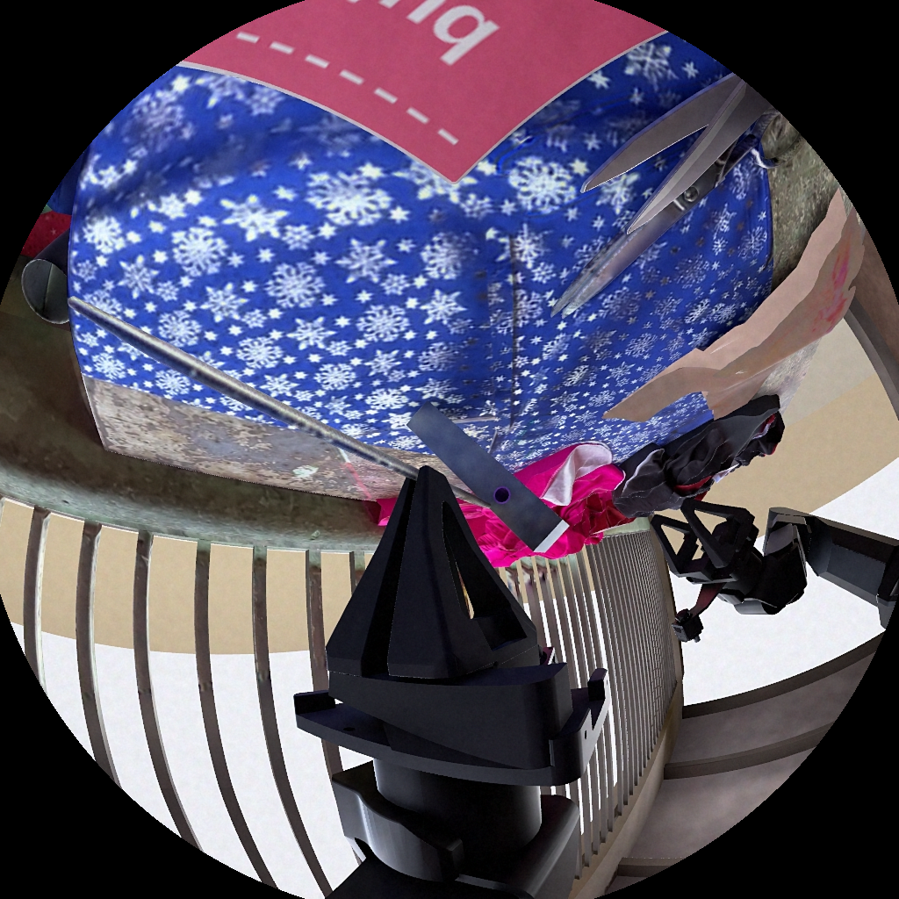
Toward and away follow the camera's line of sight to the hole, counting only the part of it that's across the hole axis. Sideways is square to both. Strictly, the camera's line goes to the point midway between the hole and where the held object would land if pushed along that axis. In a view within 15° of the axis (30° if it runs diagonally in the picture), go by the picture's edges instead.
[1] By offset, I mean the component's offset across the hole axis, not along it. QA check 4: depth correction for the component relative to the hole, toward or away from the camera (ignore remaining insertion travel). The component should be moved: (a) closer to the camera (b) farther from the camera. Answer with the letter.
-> a

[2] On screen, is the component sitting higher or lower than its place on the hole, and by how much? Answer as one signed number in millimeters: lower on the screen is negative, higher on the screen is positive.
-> -8.7 mm

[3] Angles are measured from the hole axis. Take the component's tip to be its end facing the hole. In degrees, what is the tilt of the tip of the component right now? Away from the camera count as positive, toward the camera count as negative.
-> -6°

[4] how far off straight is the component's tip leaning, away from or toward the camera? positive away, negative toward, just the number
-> -6°
